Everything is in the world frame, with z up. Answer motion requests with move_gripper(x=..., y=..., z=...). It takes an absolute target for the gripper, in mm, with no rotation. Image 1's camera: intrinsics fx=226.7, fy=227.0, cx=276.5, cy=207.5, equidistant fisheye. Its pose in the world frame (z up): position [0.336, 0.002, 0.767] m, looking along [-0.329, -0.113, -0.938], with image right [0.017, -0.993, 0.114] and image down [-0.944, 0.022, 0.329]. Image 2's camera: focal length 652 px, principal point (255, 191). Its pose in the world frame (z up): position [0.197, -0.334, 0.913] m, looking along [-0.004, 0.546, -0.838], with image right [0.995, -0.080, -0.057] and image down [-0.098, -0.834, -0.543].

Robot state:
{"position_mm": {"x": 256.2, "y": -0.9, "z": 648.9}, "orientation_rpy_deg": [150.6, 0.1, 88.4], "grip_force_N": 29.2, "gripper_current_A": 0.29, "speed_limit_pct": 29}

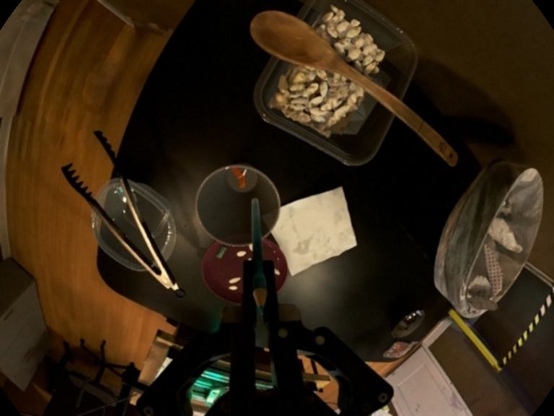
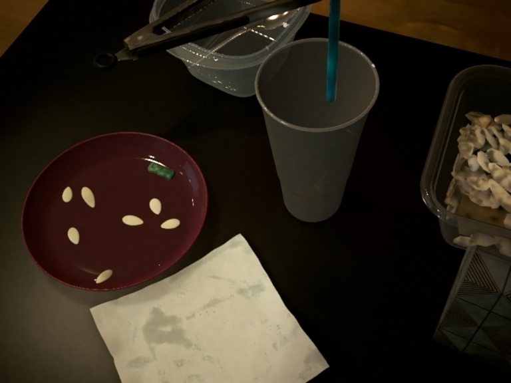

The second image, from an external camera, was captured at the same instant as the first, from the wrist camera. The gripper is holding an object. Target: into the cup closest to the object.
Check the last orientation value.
[150.6, 0.1, 88.4]
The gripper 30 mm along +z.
move_gripper(x=256.2, y=-0.9, z=678.9)
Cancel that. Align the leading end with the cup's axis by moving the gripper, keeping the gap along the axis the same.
move_gripper(x=247.8, y=19.3, z=648.9)
